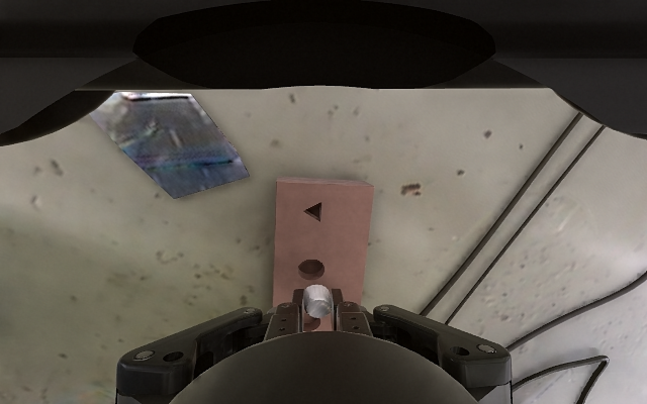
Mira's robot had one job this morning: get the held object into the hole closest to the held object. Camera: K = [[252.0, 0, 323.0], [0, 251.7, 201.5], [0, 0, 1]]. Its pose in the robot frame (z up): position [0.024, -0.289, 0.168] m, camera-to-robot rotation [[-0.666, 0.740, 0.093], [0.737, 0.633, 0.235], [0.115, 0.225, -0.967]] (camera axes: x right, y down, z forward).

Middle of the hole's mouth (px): (311, 269)
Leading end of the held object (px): (316, 294)
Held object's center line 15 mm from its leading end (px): (318, 307)
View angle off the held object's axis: 31.3°
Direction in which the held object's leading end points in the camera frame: [-0.11, -0.18, 0.98]
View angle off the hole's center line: 28.4°
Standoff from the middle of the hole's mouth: 18.1 mm
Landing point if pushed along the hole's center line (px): (314, 281)
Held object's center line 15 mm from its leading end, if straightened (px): (318, 308)
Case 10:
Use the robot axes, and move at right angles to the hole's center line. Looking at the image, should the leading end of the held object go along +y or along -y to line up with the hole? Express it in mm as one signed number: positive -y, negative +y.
+7.9
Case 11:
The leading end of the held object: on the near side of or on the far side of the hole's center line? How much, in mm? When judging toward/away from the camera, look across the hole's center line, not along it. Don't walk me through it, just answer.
Far side, 9.8 mm
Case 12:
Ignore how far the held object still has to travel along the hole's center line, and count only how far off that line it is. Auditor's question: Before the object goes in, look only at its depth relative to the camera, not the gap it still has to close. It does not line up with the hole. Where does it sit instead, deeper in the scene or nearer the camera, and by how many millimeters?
Deeper in the scene, 9.8 mm
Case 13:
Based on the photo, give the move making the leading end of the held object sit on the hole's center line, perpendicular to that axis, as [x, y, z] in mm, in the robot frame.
[-5.8, -7.9, 0.0]
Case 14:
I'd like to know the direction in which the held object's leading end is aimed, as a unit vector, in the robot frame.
[0.03, 0.03, -1.00]
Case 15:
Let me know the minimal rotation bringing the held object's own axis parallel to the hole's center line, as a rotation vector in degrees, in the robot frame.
[-2, 2, 0]
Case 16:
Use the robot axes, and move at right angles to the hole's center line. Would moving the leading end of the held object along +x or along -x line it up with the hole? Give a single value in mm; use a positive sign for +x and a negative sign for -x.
-5.8
